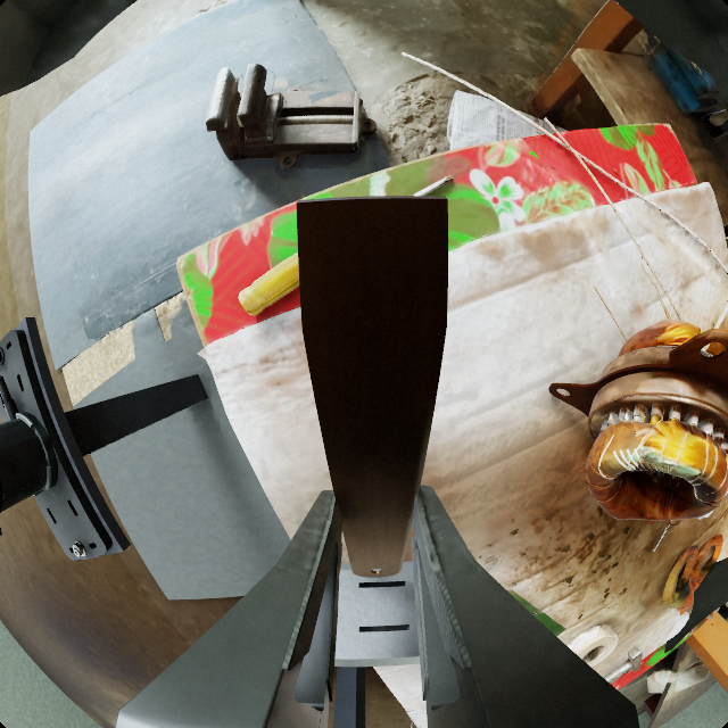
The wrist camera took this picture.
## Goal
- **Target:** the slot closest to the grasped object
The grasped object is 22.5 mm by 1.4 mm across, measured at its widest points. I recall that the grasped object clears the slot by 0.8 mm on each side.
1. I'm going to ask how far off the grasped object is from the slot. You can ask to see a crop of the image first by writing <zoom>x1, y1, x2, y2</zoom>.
<zoom>300, 450, 450, 600</zoom>
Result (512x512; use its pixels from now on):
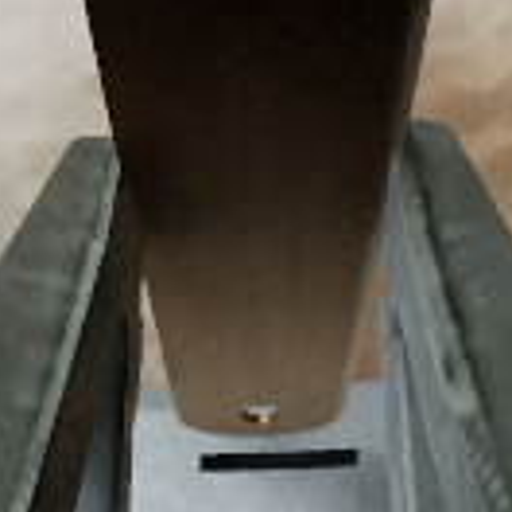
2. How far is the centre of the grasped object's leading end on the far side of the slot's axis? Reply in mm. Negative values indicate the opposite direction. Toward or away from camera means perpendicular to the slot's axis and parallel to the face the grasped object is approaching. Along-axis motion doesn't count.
0.5
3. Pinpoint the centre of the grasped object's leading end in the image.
[261, 432]
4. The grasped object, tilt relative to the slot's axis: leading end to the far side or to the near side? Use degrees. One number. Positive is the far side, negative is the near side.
8
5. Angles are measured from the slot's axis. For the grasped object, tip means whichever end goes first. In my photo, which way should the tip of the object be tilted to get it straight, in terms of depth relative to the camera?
Toward the camera
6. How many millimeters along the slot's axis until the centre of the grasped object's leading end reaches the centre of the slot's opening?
10.7 mm
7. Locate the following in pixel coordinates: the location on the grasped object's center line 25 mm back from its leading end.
[261, 385]
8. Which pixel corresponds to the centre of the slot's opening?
[280, 461]
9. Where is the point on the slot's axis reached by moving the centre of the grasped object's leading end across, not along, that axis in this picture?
[281, 436]
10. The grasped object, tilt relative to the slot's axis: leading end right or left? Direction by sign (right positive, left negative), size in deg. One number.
0
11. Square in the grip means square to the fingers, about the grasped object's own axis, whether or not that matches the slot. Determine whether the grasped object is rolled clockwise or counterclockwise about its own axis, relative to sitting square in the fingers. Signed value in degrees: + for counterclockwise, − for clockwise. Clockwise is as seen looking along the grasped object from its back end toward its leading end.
1
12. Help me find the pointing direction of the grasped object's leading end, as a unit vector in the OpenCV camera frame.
[0.03, 0.75, 0.66]
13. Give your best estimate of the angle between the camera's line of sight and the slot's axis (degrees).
20
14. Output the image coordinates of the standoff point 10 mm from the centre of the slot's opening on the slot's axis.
[281, 438]
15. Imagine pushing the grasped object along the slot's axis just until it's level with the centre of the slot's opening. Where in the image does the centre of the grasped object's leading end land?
[260, 457]
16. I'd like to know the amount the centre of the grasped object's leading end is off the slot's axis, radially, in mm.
3.0
